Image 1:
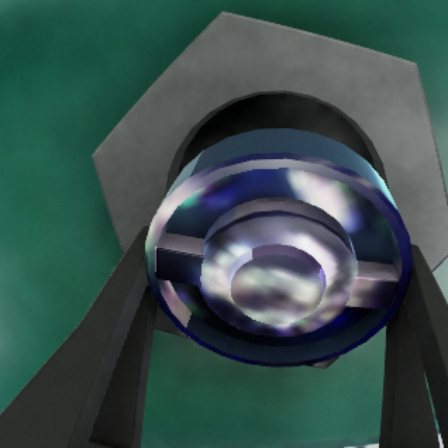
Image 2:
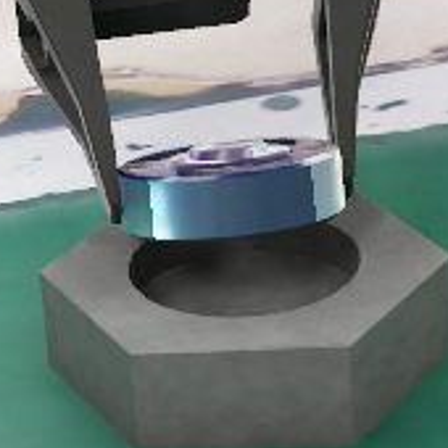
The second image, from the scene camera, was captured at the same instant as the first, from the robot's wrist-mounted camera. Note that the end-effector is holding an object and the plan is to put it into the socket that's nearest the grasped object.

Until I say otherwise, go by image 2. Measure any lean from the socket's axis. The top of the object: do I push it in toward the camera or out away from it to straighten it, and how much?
In toward the camera, 16 degrees
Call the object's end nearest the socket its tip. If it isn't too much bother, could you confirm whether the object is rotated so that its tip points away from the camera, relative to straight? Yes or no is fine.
No
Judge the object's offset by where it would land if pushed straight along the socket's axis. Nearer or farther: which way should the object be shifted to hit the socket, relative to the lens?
Nearer
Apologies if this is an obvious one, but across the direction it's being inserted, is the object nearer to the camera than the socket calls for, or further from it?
further
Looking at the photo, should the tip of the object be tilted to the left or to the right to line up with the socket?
To the left.
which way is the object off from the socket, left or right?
left
